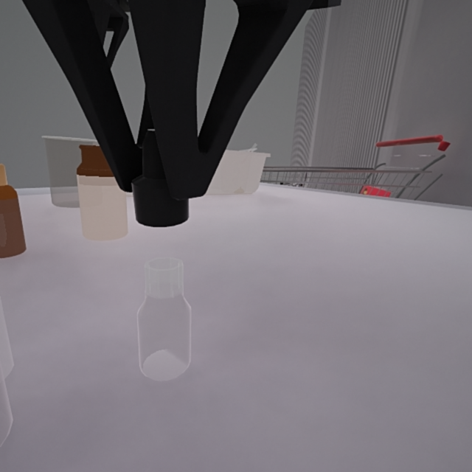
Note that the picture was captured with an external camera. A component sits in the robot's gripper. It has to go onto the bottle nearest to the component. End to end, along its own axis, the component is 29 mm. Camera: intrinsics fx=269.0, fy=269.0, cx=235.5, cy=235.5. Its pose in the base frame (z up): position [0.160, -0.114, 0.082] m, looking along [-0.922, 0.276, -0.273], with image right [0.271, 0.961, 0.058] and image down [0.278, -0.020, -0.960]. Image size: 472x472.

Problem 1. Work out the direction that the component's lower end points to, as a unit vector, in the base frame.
[-0.16, 0.06, -0.99]

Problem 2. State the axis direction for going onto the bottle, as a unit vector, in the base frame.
[0.00, 0.00, -1.00]

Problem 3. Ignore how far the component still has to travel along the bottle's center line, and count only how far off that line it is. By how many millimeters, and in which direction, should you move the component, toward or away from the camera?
3.5 mm toward the camera

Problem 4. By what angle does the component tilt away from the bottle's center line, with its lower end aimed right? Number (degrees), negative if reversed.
3

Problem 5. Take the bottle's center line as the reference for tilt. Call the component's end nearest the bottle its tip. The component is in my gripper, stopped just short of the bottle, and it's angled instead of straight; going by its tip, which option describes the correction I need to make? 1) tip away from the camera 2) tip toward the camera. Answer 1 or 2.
2

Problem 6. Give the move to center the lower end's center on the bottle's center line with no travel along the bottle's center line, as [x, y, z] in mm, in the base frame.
[3.5, 0.0, 0.0]
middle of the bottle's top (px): (163, 263)
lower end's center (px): (163, 217)
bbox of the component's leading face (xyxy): [135, 208, 188, 227]
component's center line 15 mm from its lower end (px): (159, 175)
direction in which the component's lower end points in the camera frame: [-0.04, 0.90, 0.43]
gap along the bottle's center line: 16.3 mm
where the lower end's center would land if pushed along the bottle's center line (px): (163, 259)
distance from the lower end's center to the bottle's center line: 3.5 mm
